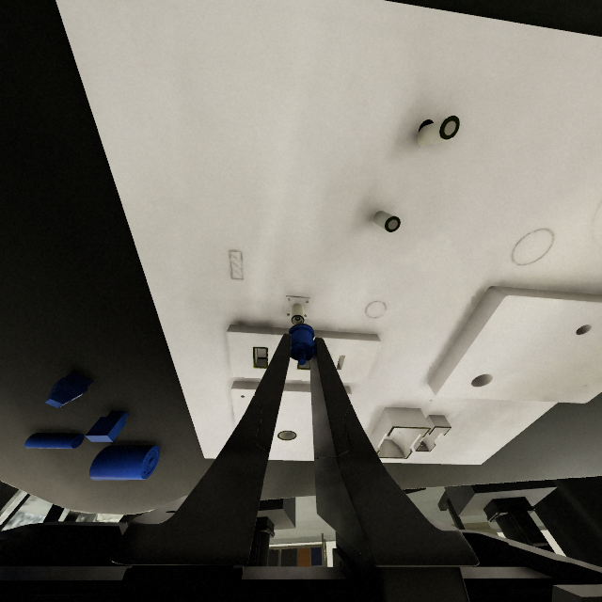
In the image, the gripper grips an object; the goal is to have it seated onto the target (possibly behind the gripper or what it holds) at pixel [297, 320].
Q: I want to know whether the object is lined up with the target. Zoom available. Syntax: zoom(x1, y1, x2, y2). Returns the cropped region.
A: zoom(250, 280, 350, 380)
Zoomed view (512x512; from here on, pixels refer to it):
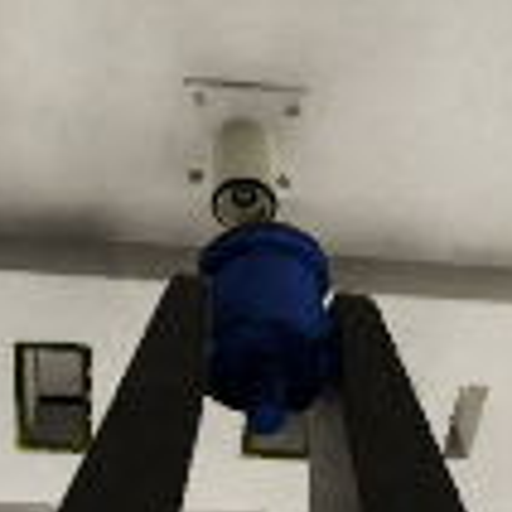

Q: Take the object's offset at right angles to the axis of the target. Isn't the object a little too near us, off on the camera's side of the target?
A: Yes

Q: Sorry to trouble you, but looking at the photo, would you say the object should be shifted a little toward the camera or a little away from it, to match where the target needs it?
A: away

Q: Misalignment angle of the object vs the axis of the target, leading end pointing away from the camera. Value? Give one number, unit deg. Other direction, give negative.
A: 0

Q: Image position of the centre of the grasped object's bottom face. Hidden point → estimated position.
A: (262, 269)

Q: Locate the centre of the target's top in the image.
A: (243, 207)

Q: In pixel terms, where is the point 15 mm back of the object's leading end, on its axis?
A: (265, 366)

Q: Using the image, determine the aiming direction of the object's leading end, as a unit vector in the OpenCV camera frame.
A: [-0.02, -0.51, 0.86]

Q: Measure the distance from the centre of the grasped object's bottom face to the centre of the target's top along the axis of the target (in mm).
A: 16.1 mm

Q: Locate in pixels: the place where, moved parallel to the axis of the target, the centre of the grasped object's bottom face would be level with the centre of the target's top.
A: (259, 185)

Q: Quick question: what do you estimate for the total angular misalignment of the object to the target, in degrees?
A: 0 degrees
